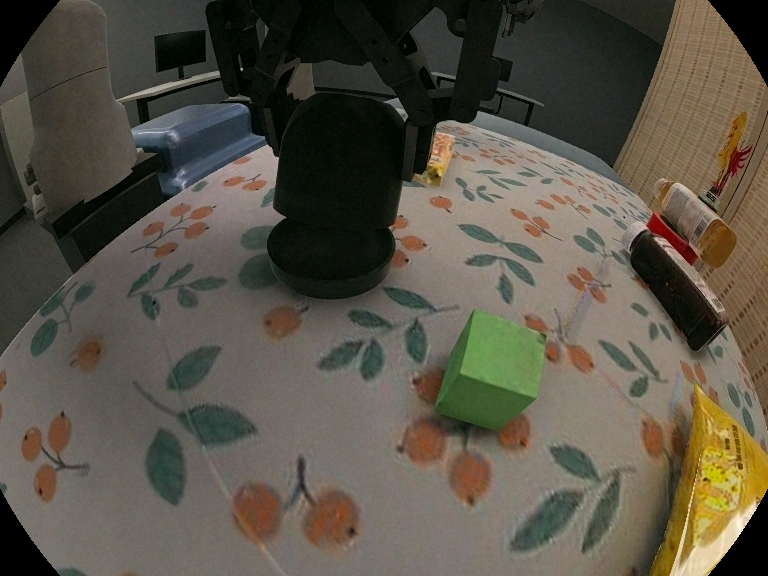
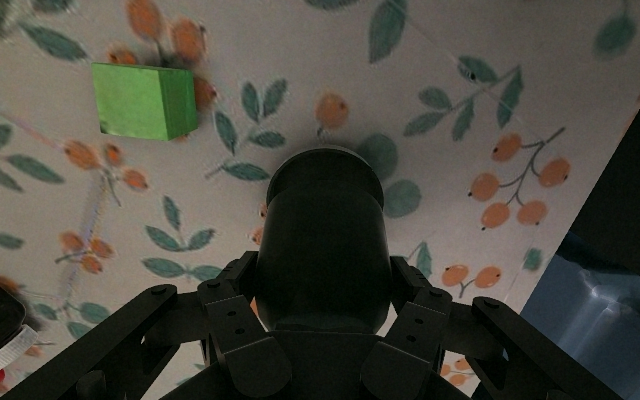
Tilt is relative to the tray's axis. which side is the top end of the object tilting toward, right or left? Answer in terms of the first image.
right

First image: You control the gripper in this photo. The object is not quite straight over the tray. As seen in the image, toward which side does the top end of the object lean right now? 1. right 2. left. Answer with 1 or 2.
1

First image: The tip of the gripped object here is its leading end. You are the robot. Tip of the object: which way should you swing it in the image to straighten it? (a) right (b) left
a

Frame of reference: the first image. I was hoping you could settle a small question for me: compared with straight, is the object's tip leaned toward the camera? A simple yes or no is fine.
Yes

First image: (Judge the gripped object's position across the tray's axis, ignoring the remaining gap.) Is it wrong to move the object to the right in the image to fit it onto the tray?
Yes

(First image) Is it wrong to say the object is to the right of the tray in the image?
No

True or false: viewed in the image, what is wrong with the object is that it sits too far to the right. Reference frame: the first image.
True

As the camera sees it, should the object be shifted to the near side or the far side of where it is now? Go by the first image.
the near side

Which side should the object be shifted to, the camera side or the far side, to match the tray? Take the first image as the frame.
The camera side, 4.1 mm.

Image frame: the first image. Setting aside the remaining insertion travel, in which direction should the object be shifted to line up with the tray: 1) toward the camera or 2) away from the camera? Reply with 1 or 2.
1
